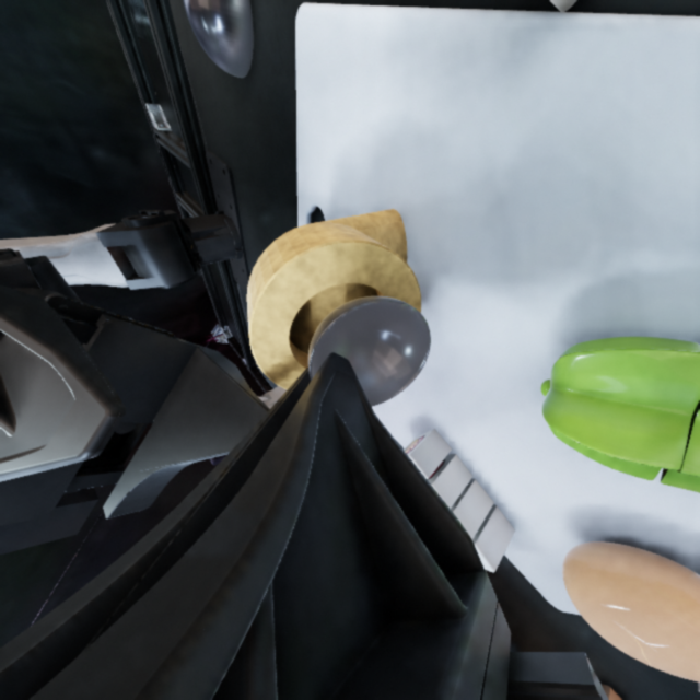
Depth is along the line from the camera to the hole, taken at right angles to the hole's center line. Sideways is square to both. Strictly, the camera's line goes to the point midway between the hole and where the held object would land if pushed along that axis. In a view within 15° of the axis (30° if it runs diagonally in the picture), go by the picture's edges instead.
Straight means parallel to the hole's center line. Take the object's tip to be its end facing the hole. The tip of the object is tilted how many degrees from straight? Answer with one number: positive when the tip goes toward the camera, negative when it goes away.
-5°

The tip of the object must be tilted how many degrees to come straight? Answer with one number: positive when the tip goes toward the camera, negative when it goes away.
+5°

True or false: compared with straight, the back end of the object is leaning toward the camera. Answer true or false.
true

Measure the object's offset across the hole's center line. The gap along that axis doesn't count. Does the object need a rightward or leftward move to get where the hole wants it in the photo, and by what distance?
Leftward, 4.3 mm
